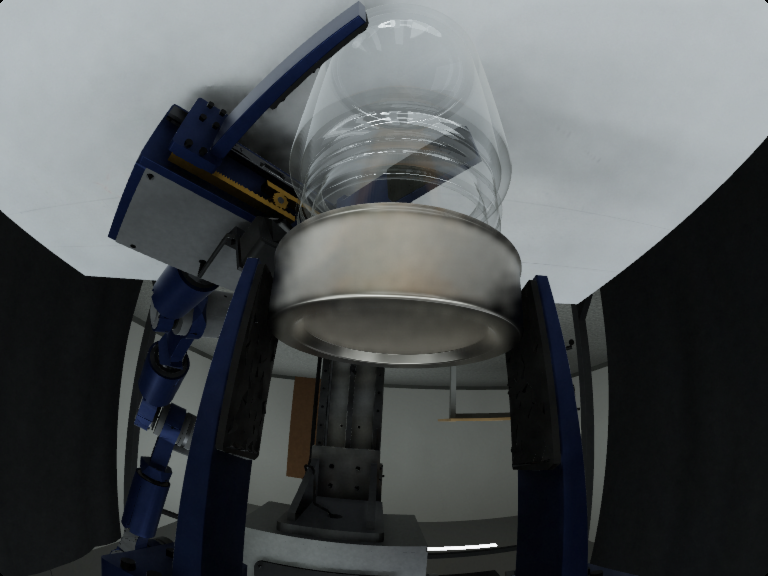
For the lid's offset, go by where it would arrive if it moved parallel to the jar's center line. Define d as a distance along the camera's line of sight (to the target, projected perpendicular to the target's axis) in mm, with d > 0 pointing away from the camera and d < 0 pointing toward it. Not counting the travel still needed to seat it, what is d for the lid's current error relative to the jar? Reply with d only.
6.1
